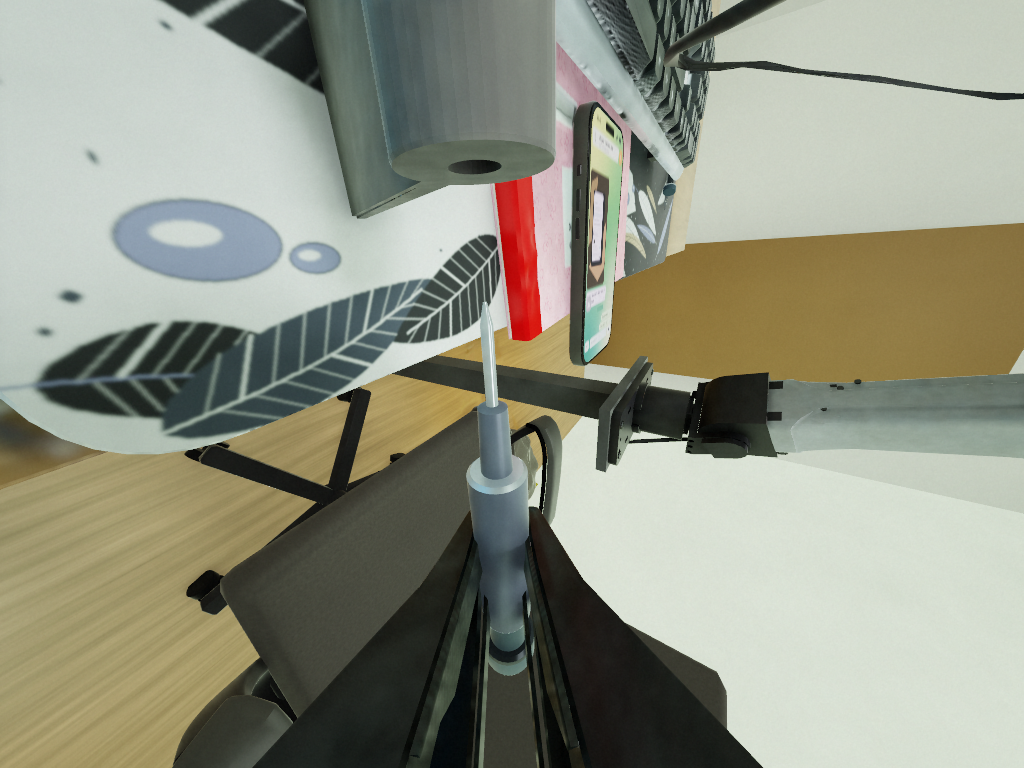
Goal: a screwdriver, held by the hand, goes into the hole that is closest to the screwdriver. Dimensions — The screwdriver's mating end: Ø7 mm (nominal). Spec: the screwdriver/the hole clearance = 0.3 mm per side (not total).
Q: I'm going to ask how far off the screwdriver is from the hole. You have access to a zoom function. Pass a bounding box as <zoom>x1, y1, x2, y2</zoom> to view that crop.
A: <zoom>370, 50, 750, 430</zoom>
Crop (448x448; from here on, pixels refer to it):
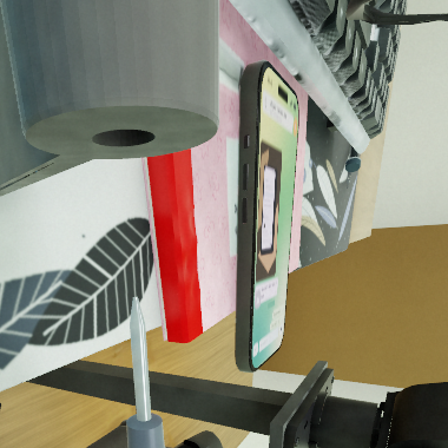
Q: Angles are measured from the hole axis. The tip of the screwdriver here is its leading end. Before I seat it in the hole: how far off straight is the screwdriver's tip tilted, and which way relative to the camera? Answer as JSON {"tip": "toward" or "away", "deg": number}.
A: {"tip": "toward", "deg": 2}
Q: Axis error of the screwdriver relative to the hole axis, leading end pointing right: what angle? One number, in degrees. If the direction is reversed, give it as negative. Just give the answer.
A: 1
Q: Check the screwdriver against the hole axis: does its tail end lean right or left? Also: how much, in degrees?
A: left, 1°
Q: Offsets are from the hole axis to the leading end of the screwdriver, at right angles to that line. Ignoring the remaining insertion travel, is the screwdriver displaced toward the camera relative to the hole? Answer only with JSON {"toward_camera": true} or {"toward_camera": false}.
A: {"toward_camera": false}
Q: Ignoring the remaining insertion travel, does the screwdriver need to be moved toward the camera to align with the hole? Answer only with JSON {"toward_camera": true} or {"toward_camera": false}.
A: {"toward_camera": true}
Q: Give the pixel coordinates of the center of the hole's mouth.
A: [123, 138]
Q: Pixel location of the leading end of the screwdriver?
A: [135, 297]
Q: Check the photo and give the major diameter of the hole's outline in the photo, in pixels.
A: 64 px
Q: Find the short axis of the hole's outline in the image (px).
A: 17 px
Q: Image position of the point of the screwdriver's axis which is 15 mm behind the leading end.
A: [142, 390]
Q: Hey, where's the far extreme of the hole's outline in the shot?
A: [124, 146]
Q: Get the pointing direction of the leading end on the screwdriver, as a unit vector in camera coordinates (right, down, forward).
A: [-0.04, -0.91, -0.41]
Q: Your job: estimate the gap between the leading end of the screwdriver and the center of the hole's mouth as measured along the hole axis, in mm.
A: 19.1 mm
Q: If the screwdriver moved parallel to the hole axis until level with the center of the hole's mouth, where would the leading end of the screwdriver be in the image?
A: [121, 142]
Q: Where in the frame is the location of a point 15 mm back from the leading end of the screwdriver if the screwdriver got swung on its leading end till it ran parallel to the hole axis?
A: [143, 392]
